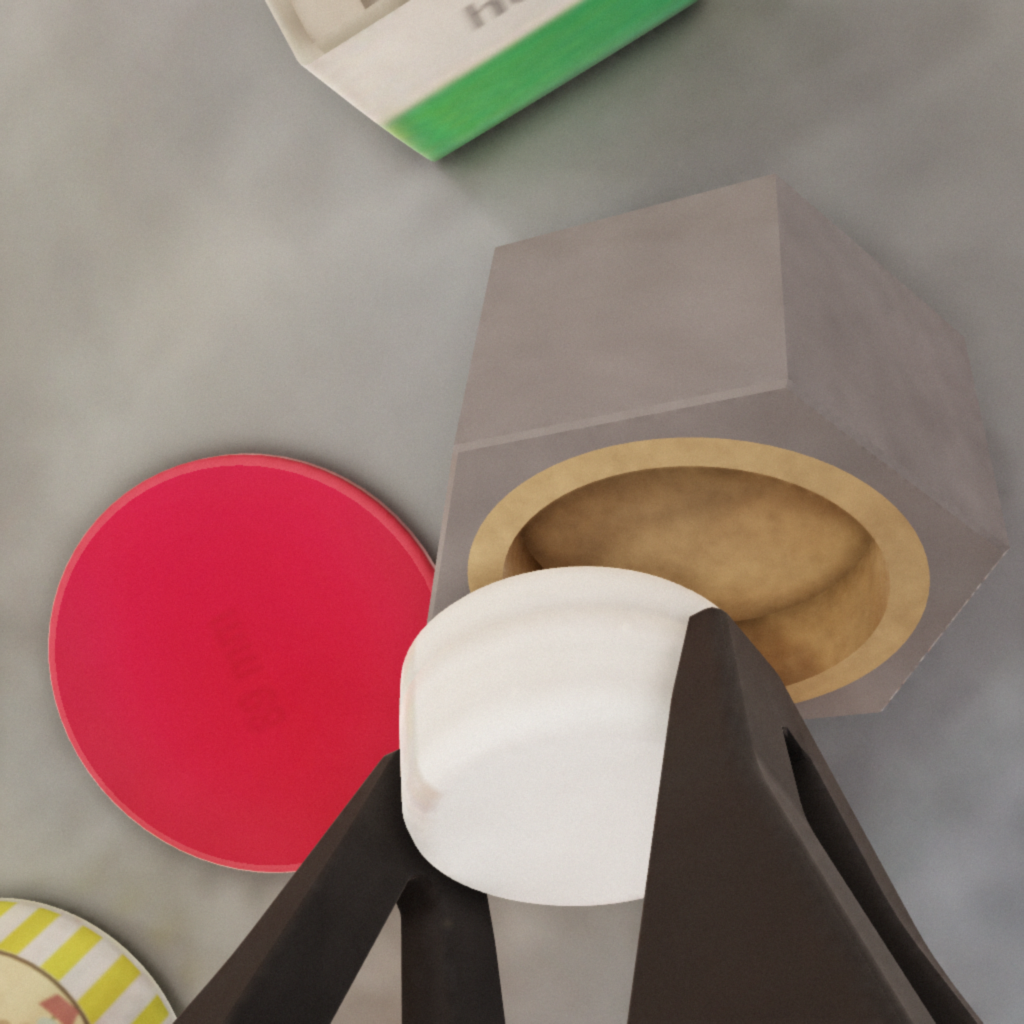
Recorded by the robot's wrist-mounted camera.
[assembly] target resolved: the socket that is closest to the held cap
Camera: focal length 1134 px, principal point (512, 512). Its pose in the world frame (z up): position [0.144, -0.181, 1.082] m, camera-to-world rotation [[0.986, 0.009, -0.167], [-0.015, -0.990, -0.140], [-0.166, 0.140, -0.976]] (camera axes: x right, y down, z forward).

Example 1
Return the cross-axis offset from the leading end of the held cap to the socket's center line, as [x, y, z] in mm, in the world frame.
[13.8, 4.0, 3.5]
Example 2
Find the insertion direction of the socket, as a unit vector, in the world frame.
[0.00, 0.65, -0.76]
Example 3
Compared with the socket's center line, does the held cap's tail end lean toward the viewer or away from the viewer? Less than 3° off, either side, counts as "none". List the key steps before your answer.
If it were straight, the held cap would be seen about 58° from end-on
It's seen about 53° from end-on
Its tail end leans 58 - 53 = 5° toward the viewer, so its leading end points away from the viewer
Answer: toward
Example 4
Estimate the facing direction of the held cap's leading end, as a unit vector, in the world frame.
[-0.14, 0.59, -0.80]
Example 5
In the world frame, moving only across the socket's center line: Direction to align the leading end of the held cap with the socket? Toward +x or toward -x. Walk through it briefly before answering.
Move to the right ≈ 13.4 mm, along [1.00, -0.06, -0.05]
Move away from the viewer ≈ -6.3 mm, along [-0.07, -0.75, -0.65]
x: 13.4 × 1.0 + -6.3 × -0.07 = 13.8 mm
Answer: +x
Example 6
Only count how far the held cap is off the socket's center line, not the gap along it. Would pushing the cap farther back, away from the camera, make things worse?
Yes
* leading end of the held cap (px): (574, 677)
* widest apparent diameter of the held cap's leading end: 348 px
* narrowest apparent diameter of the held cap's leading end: 213 px
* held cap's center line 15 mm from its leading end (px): (582, 785)
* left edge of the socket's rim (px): (502, 583)
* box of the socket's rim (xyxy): [503, 466, 889, 697]
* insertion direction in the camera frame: [0.12, -0.75, 0.65]
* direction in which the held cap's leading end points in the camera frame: [-0.02, -0.70, 0.72]
